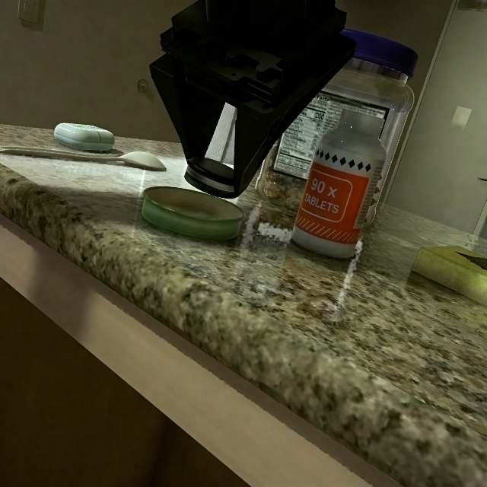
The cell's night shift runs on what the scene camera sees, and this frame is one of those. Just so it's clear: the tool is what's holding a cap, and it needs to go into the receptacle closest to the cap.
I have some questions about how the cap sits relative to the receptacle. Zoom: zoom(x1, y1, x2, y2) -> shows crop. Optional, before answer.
zoom(80, 110, 280, 310)
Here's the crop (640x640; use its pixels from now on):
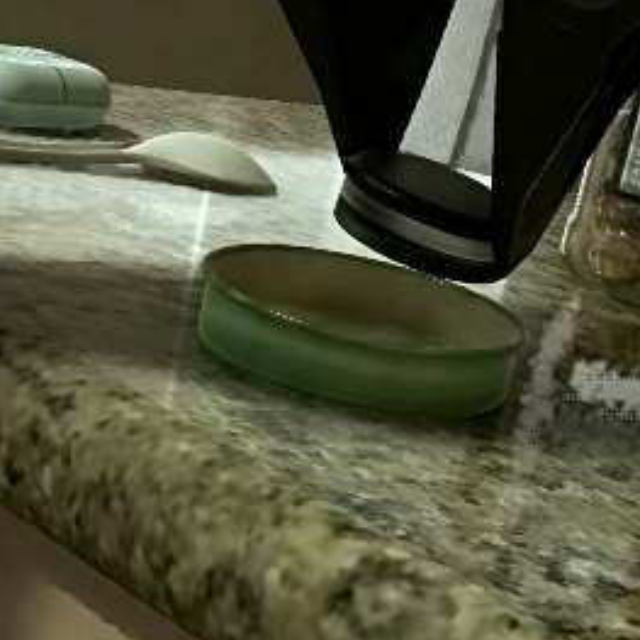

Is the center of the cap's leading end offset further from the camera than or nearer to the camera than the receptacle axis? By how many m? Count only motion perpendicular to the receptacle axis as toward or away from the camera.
Can't tell exactly from this view: somewhere between 0.003 m further and 0.013 m further. I'd look again from closer, or from another side.

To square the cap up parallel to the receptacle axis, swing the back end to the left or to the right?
Left

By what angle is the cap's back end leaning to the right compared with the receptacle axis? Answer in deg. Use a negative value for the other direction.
7

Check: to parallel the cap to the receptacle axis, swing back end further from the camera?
Yes

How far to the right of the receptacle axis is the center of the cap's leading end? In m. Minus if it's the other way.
0.008

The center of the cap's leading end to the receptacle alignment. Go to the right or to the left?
Left

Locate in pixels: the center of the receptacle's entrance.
(369, 293)

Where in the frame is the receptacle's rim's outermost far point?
(378, 261)

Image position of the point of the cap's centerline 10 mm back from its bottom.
(434, 202)

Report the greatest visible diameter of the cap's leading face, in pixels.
182

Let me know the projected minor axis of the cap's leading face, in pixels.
50

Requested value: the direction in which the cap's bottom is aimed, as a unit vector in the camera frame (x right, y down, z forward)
[-0.37, 0.86, 0.36]

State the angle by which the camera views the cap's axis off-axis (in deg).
74

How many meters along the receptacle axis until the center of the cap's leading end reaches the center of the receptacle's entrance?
0.012 m

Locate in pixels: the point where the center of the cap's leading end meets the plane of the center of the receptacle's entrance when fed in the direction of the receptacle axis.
(406, 297)

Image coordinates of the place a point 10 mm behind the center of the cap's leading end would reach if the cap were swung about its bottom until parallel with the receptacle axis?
(428, 200)

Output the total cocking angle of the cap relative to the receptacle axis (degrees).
9
